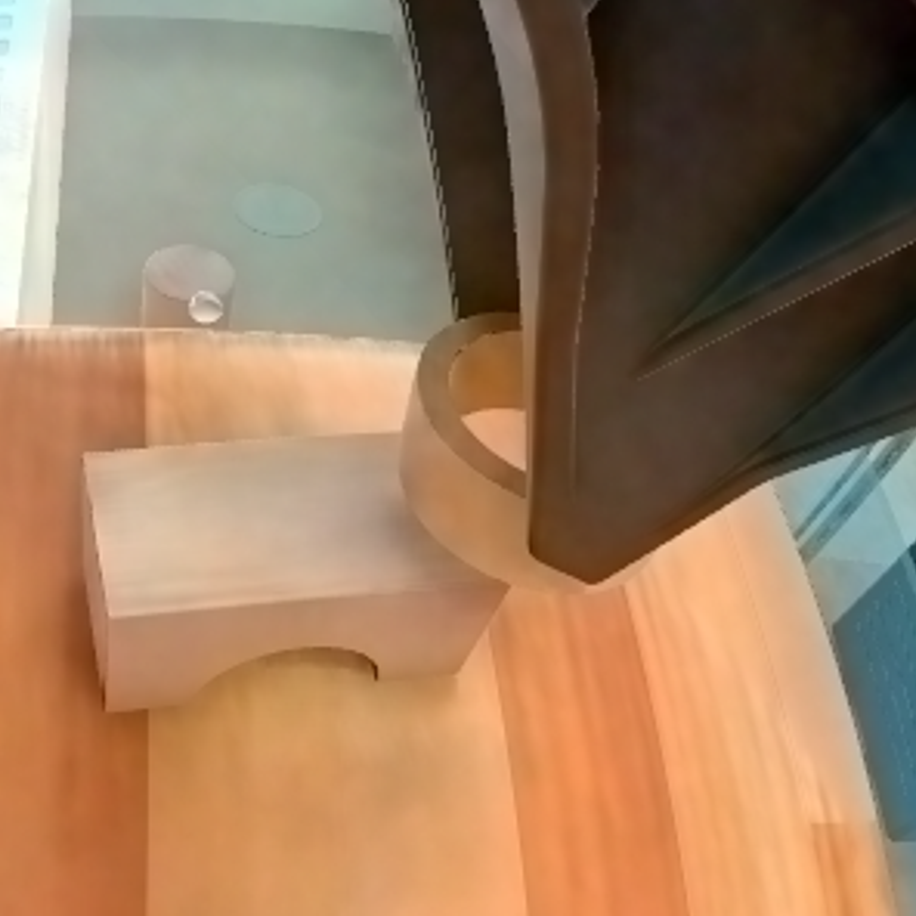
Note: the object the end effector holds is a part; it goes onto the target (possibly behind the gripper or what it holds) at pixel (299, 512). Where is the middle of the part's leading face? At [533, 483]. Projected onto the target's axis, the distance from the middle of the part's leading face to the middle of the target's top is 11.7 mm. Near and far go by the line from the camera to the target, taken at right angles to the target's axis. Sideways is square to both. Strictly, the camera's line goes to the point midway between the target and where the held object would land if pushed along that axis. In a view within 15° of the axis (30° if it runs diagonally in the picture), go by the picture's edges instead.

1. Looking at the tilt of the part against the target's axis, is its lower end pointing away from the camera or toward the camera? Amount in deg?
4° toward
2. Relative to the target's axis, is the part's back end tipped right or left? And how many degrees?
5° left
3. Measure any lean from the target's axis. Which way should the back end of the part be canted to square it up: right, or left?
It should be canted right.
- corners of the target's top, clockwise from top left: [79, 451], [457, 426], [517, 580], [106, 619]
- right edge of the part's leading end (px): [660, 534]
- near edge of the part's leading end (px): [502, 581]
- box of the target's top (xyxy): [79, 426, 517, 619]
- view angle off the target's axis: 38°
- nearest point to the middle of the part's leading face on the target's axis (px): [313, 460]
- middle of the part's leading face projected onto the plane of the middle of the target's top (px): [507, 531]
